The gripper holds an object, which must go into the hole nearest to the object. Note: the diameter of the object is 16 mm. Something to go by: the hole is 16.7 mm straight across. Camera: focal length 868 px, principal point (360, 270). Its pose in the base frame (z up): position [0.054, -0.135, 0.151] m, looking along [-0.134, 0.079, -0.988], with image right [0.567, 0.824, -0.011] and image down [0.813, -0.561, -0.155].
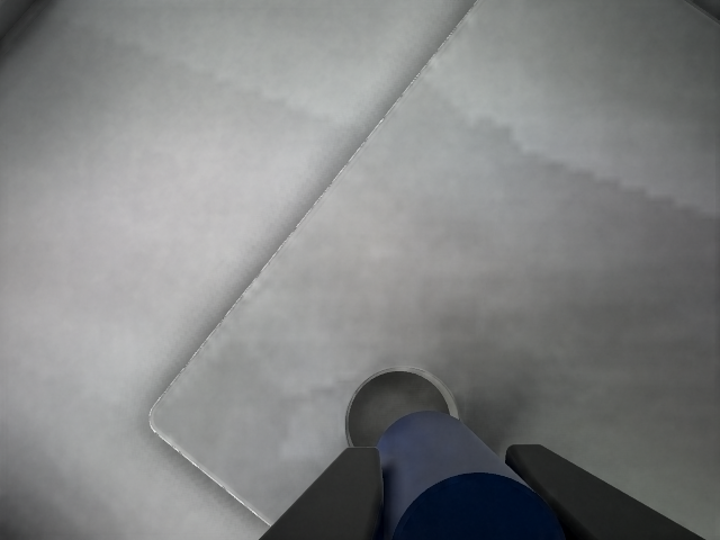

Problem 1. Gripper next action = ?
Tilt the object's rear end 6 deg up in the image, pivoting on its leading end. Move the object 4 mm left and 6 mm up in the image. Then guide it straight in.
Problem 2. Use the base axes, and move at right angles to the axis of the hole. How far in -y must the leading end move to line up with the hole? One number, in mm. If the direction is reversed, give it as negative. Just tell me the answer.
0
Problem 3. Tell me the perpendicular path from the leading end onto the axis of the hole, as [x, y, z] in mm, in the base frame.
[-6.8, 0.4, 0.0]
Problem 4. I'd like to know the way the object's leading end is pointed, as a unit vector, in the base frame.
[-0.10, 0.04, -0.99]
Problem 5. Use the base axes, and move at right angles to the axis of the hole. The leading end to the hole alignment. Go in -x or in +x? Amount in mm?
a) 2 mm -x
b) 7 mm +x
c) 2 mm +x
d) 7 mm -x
d
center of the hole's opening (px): (402, 424)
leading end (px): (428, 466)
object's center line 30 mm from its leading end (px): (453, 514)
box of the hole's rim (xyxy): [345, 367, 459, 482]
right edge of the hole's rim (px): (459, 424)
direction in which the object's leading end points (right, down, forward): [-0.01, 0.05, 1.00]
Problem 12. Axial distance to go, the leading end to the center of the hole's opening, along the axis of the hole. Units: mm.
Hard to tell when looking along the axis: probably 0 to 5 mm. A side view would help.
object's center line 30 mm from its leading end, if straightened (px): (446, 484)
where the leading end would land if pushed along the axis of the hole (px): (426, 464)
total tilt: 6 deg
